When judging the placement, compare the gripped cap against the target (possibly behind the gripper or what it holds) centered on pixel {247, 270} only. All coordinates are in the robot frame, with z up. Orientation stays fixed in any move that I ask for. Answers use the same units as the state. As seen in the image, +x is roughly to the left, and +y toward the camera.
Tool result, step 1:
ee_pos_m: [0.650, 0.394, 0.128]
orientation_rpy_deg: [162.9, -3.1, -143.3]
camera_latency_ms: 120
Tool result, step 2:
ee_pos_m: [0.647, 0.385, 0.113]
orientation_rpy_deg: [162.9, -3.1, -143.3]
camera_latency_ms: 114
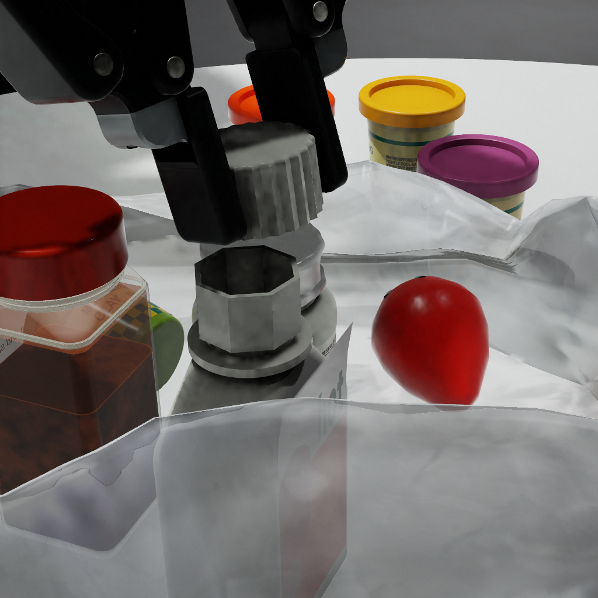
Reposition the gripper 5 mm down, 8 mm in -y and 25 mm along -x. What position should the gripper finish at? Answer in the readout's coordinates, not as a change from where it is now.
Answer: [0.622, 0.377, 0.108]
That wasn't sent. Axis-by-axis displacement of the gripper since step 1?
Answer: [-0.003, -0.009, -0.015]
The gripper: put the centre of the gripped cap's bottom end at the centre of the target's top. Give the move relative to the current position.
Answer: [0.005, 0.015, -0.008]
